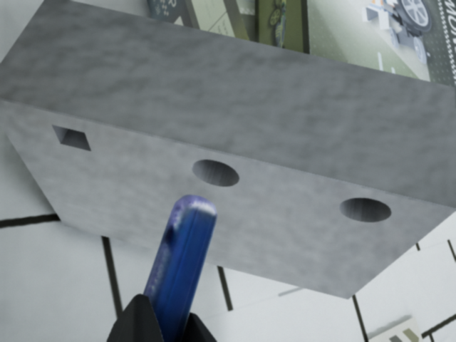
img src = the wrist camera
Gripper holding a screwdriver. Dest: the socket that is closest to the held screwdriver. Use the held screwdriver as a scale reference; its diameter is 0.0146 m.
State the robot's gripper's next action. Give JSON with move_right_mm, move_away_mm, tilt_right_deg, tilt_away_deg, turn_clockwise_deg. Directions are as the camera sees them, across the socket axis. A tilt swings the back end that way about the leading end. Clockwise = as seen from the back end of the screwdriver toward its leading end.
{"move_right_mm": 2.5, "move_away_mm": 0.0, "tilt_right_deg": 1, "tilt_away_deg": -5, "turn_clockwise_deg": 0}
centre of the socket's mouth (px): (215, 173)
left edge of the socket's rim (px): (191, 166)
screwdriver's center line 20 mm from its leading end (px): (180, 259)
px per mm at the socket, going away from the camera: 1.5
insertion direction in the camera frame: [0.24, -0.83, 0.50]
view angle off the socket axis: 61 degrees
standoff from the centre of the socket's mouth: 10.5 mm
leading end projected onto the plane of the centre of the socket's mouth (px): (208, 171)
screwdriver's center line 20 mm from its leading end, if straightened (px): (181, 257)
